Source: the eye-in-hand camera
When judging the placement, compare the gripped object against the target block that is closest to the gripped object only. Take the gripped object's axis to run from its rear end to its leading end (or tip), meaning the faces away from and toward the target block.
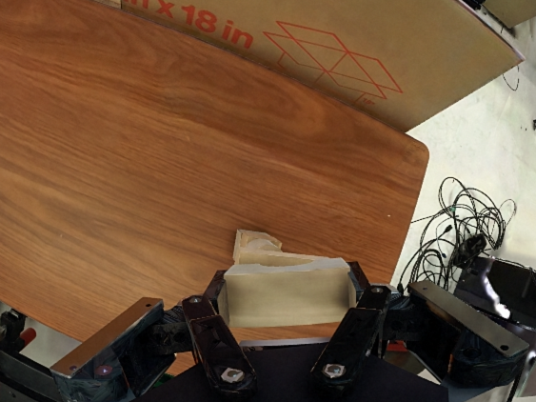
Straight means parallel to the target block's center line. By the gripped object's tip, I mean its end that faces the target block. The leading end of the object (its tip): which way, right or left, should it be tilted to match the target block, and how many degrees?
Left, 16°
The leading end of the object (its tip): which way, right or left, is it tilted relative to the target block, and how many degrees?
Right, 16°
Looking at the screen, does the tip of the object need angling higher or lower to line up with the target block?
Higher
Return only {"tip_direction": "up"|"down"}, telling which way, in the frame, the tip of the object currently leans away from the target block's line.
{"tip_direction": "down"}
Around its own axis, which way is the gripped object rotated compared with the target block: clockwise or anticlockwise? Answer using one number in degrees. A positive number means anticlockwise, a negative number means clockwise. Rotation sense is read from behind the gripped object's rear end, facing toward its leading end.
+13
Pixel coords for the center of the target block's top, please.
(286, 279)
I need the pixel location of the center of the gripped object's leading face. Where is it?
(288, 285)
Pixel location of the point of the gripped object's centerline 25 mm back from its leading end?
(288, 297)
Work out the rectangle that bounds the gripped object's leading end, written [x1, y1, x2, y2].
[232, 257, 344, 311]
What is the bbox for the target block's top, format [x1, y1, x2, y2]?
[232, 250, 336, 304]
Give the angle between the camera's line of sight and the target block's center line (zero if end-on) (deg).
22 degrees
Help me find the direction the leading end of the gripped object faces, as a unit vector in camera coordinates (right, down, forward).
[0.02, 0.14, 0.99]
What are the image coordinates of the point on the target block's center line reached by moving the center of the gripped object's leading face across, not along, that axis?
(291, 285)
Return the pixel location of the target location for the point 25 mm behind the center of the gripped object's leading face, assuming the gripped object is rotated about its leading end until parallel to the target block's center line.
(302, 300)
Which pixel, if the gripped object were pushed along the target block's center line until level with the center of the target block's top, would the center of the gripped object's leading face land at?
(283, 280)
